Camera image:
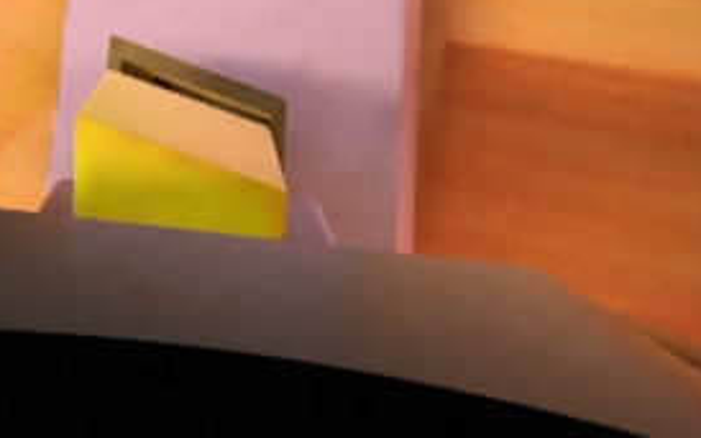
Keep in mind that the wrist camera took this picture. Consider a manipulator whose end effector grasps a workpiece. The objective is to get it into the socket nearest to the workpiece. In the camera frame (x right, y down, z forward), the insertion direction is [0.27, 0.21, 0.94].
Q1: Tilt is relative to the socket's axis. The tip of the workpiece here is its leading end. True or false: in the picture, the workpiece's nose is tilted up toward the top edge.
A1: True

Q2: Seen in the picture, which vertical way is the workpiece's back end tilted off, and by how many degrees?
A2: Down, 16°
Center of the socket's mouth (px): [185, 198]

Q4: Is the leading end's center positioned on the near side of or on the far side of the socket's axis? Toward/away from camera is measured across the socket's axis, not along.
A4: Near side
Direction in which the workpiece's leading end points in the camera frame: [-0.01, -0.11, 0.99]
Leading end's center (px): [185, 212]

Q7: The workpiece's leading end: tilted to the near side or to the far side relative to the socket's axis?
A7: Far side

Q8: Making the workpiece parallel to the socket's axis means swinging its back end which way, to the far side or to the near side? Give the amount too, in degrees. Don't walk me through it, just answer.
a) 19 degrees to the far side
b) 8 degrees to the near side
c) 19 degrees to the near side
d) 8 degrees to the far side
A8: a
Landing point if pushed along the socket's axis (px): [204, 214]
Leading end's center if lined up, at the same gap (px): [165, 194]
